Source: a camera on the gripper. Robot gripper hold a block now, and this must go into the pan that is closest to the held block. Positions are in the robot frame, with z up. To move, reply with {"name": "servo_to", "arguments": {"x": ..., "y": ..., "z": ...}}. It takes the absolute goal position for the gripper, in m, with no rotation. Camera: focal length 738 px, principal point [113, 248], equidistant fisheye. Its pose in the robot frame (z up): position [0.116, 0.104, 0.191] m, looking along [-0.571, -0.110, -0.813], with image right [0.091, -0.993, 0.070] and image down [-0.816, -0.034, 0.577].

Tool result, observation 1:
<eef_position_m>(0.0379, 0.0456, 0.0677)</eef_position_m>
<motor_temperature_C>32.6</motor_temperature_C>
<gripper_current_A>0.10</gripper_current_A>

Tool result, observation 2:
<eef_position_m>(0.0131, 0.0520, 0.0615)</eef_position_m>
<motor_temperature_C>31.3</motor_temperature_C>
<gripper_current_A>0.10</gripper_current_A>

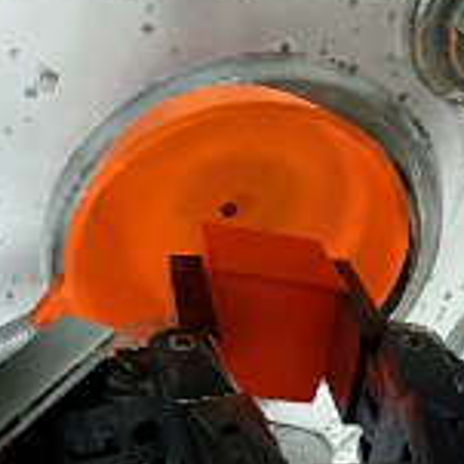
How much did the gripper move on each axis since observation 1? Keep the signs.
(-0.0248, 0.0064, -0.0062)
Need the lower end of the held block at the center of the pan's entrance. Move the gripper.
{"name": "servo_to", "arguments": {"x": 0.0133, "y": 0.0517, "z": 0.0537}}
